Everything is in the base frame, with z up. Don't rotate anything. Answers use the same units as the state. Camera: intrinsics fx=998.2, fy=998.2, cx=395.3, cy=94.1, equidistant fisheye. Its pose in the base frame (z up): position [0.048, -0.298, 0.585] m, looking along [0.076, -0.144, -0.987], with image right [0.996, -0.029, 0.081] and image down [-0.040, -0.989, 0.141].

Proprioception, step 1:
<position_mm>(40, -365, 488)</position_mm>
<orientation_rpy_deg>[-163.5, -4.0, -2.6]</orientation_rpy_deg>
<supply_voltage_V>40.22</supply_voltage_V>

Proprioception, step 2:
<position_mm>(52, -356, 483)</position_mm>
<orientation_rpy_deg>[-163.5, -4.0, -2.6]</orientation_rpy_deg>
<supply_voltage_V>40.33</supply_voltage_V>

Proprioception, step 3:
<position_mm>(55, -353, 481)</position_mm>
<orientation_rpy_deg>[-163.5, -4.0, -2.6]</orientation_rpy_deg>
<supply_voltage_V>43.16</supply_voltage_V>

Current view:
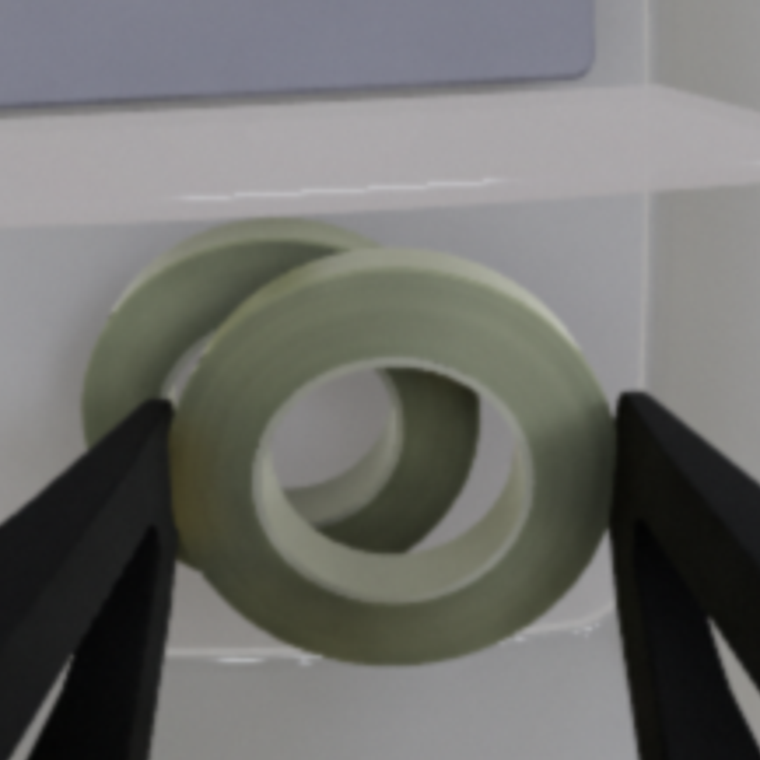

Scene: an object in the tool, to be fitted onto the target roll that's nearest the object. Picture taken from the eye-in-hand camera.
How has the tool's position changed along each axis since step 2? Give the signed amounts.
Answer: (3, 3, -2)
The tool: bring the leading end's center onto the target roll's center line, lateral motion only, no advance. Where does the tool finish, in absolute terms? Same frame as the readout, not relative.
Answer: (41, -353, 481)
